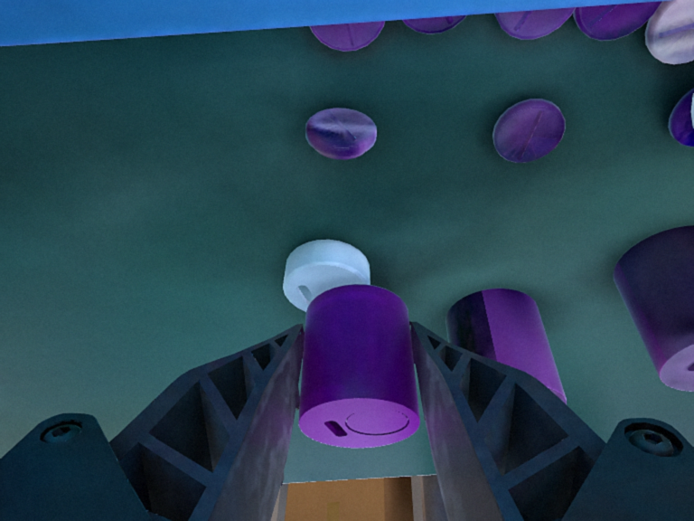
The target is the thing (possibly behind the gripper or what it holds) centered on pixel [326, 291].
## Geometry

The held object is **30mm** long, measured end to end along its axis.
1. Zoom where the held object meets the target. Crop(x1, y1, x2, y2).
crop(220, 230, 500, 510)
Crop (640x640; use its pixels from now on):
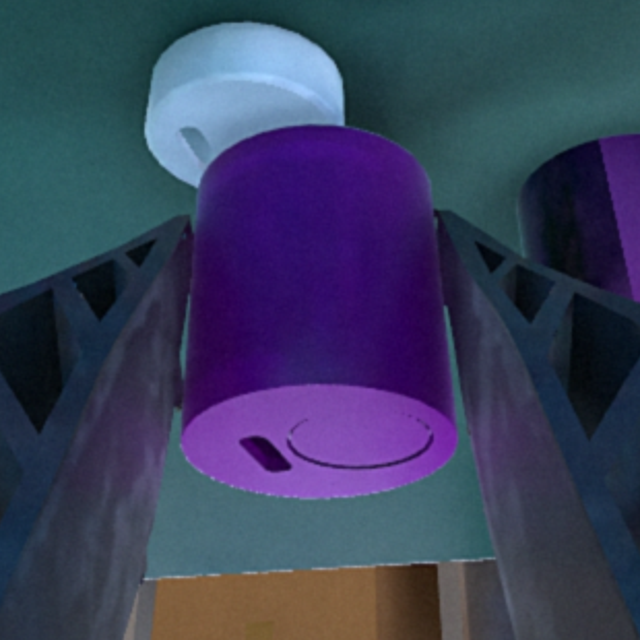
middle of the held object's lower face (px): (314, 196)
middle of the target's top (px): (244, 140)
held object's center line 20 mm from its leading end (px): (317, 353)
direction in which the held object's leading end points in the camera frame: [0.00, -0.74, 0.67]
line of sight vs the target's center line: 51°
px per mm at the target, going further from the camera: 5.5
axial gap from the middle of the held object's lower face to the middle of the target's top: 3.0 mm
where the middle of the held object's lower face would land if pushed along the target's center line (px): (314, 176)
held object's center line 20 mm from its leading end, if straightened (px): (312, 352)
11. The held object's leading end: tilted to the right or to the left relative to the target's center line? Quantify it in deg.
1° left
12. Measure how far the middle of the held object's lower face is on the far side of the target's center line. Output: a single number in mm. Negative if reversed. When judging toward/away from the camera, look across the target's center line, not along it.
6.3
